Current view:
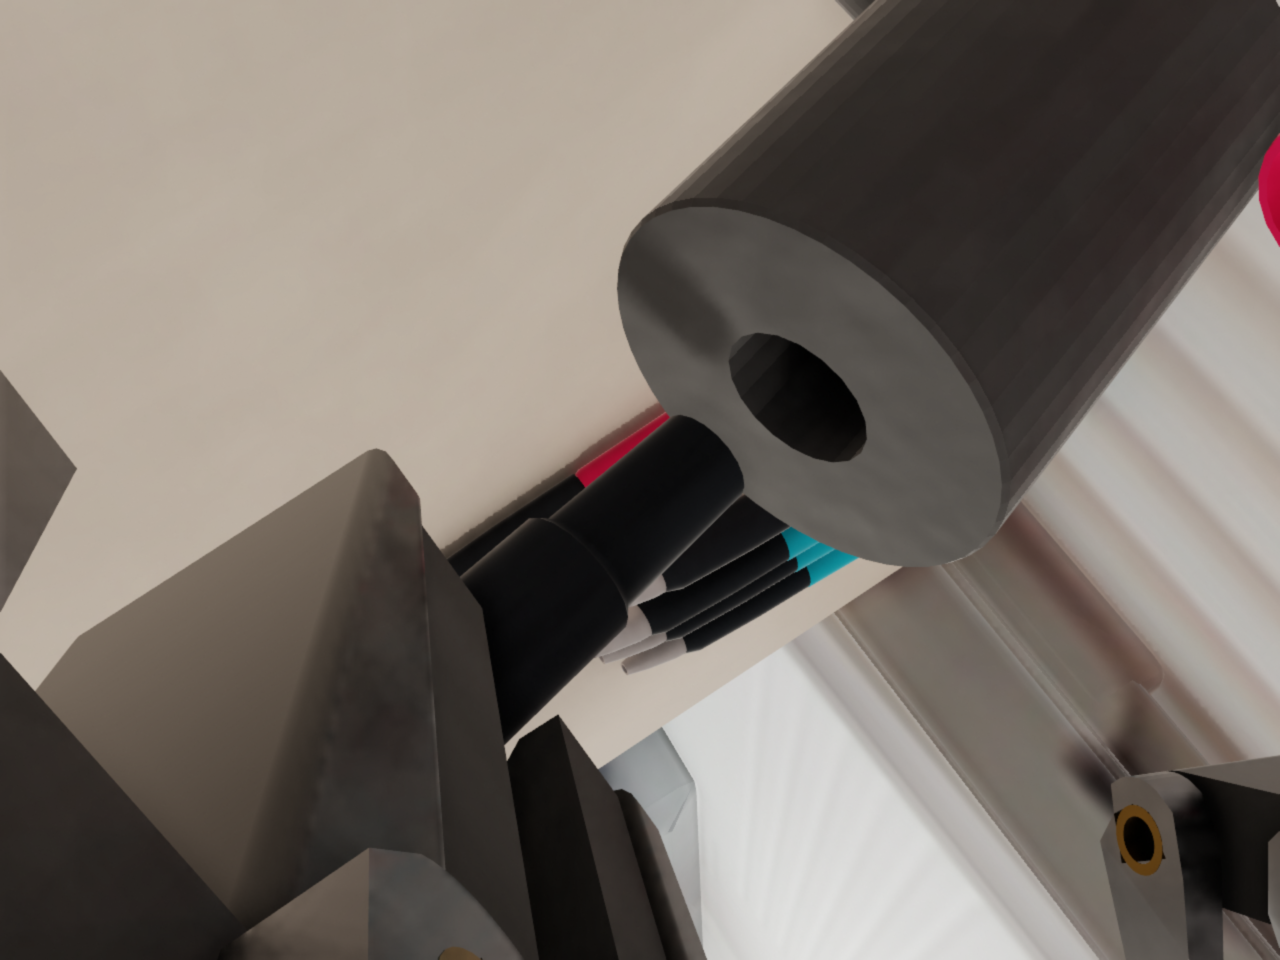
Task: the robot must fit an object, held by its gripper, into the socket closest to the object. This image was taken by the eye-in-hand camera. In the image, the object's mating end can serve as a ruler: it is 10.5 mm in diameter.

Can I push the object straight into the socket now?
Not yet. Swing the object's back end 5 degrees to the right, pivoting on its leading end. Move the object 2.2 mm to the right and 1.8 mm toward the viewer. Then guide it straight in.
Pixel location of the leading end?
(703, 457)
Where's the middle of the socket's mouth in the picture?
(796, 399)
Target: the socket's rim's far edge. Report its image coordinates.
(767, 429)
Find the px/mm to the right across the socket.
13.1
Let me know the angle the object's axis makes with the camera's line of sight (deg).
62
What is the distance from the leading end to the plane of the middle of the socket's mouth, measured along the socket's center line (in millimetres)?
8.1
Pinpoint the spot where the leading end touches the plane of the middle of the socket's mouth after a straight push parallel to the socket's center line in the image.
(766, 389)
